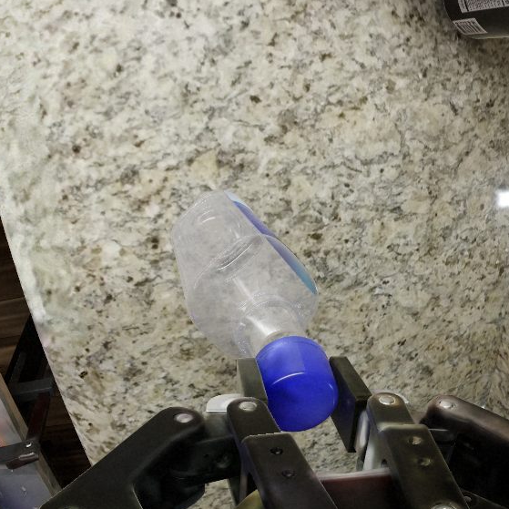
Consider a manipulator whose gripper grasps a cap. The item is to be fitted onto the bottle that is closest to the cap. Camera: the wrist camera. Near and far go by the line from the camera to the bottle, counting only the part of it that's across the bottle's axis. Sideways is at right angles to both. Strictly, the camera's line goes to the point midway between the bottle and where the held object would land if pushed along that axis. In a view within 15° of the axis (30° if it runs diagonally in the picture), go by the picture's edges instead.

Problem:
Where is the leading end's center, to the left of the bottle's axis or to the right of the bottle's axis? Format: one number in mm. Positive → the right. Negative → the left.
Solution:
-0.4

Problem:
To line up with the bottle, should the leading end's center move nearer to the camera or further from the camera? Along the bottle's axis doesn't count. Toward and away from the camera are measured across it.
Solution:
further

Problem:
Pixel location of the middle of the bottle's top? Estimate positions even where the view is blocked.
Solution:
[283, 354]

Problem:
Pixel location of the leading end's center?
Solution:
[289, 368]

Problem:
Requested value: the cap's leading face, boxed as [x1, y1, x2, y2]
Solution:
[251, 335, 327, 397]

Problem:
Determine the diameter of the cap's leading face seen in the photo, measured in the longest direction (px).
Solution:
77 px

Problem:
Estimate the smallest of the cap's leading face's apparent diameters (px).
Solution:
60 px

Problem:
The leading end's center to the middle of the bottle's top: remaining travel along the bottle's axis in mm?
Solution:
12.2 mm

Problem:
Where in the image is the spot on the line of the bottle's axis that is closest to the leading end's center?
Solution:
[292, 370]

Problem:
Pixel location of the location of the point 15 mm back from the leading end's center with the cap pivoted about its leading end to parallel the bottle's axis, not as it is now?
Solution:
[301, 390]

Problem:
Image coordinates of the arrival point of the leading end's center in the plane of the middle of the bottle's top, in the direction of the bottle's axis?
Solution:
[281, 352]
